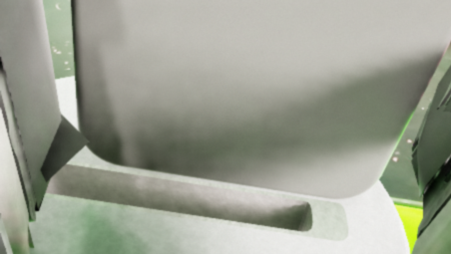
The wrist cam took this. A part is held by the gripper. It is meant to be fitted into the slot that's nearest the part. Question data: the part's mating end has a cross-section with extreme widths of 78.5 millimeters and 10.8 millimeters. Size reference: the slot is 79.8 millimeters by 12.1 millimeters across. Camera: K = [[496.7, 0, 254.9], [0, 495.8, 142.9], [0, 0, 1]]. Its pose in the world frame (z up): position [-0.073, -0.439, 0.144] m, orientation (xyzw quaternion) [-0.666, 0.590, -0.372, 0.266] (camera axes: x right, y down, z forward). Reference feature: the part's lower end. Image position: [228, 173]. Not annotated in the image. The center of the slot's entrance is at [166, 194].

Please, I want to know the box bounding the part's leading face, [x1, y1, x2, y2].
[105, 144, 346, 202]

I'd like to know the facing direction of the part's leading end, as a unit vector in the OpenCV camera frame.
[-0.19, 0.73, 0.65]

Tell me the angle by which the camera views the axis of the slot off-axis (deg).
47

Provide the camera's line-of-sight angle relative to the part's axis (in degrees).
45

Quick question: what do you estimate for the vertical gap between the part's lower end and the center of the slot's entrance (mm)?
5

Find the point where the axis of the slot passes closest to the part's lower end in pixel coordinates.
[168, 180]

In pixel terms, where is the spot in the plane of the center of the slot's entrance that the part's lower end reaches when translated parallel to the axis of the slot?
[225, 187]

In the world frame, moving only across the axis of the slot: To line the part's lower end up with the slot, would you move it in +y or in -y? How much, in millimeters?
15 mm +y

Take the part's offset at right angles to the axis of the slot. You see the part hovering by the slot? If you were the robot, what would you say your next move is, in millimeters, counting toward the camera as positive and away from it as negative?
+6 mm

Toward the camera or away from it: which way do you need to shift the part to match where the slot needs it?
Toward

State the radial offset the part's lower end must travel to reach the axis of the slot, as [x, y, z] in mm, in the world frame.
[-6.5, 15.5, 0.0]

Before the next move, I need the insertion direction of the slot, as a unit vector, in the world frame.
[0.00, 0.00, -1.00]

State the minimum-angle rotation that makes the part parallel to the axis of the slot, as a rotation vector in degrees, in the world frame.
[-1, 5, 0]

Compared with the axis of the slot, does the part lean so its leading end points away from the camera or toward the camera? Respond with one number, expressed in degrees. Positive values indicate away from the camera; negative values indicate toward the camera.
+5

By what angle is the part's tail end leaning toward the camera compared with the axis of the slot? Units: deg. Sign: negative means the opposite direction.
+5

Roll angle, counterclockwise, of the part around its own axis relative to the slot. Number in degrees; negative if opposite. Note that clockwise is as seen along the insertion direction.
+1

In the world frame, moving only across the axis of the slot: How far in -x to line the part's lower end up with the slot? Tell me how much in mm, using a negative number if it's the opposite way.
+7
